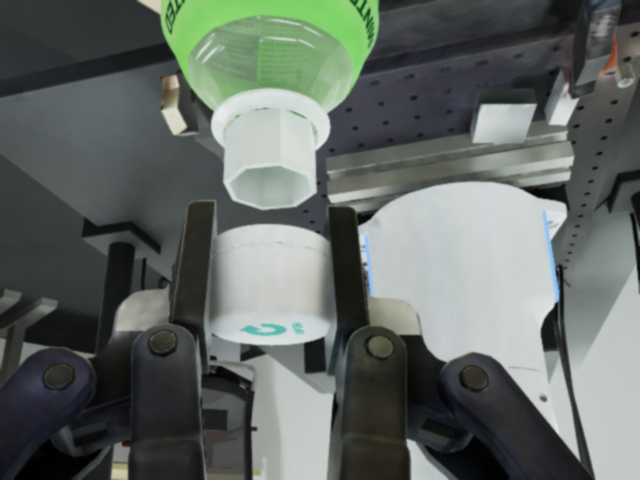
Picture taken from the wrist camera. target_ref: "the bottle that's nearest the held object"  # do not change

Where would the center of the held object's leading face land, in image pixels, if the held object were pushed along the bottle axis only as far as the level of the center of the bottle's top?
(271, 182)
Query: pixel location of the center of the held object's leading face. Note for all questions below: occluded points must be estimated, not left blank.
(271, 248)
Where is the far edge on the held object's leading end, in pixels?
(271, 271)
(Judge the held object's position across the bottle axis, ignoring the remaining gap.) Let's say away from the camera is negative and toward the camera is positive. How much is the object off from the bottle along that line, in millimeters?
+2.4 mm
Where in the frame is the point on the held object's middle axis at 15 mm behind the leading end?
(270, 307)
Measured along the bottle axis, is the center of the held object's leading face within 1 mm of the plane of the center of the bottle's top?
no
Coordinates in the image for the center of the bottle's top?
(270, 187)
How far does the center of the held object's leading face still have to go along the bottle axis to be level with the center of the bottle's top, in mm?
18.8 mm
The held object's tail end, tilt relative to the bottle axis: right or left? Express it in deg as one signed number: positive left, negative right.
+1
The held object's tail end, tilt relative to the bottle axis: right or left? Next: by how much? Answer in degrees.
left, 1°
